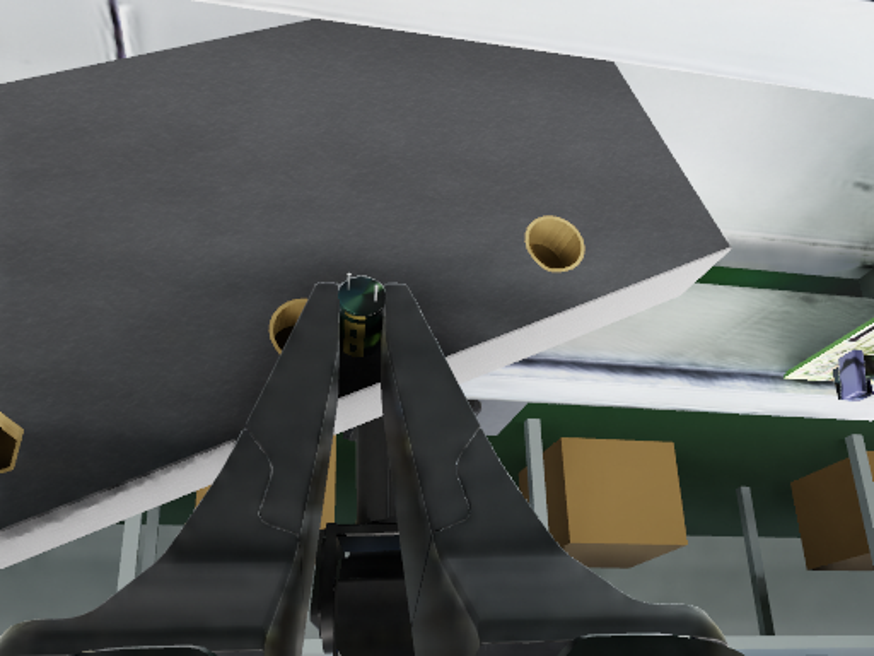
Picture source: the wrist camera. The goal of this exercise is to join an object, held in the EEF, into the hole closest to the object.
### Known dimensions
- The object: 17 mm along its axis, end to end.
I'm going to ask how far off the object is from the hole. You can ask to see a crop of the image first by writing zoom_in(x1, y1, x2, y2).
zoom_in(230, 220, 470, 460)
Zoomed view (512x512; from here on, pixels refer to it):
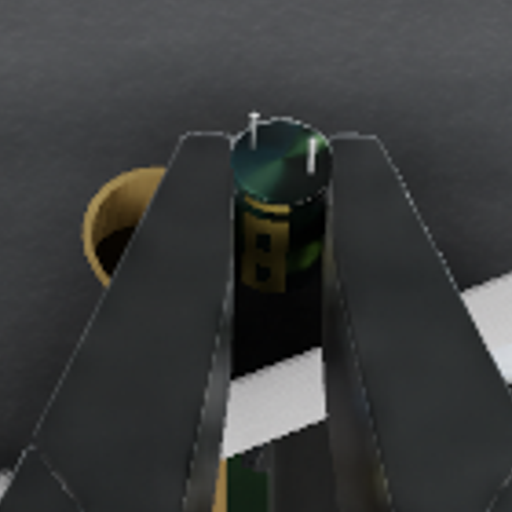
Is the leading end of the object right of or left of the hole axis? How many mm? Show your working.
Leading end at [276, 254], hole at [159, 237]
Gap along the axis ≈ 4.2 mm
Pushed straight in, it lands at [268, 273]
Its miss has a component of 115.2 px right
Scale that way ≈ 11.85 px/mm
Offset = 115.2 / 11.85 = 9.7 mm
Answer: Right, 9.7 mm
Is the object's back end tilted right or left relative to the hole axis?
Left
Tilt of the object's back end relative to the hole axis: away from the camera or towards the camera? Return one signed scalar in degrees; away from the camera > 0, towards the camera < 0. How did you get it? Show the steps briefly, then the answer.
If it were straight, the object would be seen about 25° from end-on
It's seen about 34° from end-on
Its back end leans 34 - 25 = 9° away from the camera, so its leading end points towards the camera
Answer: 9
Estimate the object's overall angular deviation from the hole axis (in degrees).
13°
